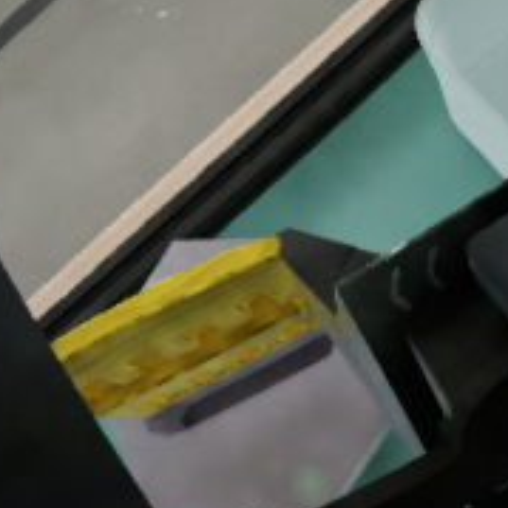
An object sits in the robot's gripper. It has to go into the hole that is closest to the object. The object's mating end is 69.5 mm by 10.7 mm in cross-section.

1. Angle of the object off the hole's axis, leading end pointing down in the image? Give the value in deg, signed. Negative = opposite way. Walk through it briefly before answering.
Leading end at (235, 365)
50 mm back along its center line: (184, 346)
If it were straight, that would be at (179, 346)
The difference has a component of 1.4 px up in the image
At about 3.97 px/mm, that's 1.4 / 3.97 = 0.4 mm
Its rear end leans asin(0.4 / 50) = 0° that way
So: 0
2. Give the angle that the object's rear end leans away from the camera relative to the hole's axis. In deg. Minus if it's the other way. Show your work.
Leading end at (235, 365)
50 mm back along its center line: (184, 346)
If it were straight, that would be at (179, 346)
The difference has a component of 4.5 px toward the camera
At about 3.7 px/mm, that's 4.5 / 3.7 = 1.2 mm
Its rear end leans asin(1.2 / 50) = 1° that way, so its leading end points away from the camera
So: -1
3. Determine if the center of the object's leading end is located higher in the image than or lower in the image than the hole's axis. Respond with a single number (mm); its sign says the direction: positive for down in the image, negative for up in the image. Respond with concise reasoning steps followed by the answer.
Leading end at (235, 365), hole at (237, 379)
Gap along the axis ≈ 14.4 mm
Pushed straight in, it lands at (247, 368)
Its miss has a component of 13.2 px up in the image
Scale that way ≈ 2.95 px/mm
Offset = 13.2 / 2.95 = 4.5 mm
So: -4.5
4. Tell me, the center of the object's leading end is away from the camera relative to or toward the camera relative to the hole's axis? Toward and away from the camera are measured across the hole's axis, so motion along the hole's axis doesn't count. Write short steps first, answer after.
Leading end at (235, 365), hole at (237, 379)
Gap along the axis ≈ 14.4 mm
Pushed straight in, it lands at (247, 368)
Its miss has a component of 6.0 px toward the camera
Scale that way ≈ 2.82 px/mm
Offset = 6.0 / 2.82 = 2.1 mm
So: Toward
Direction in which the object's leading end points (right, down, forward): [0.39, 0.31, 0.87]
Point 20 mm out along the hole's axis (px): (219, 375)
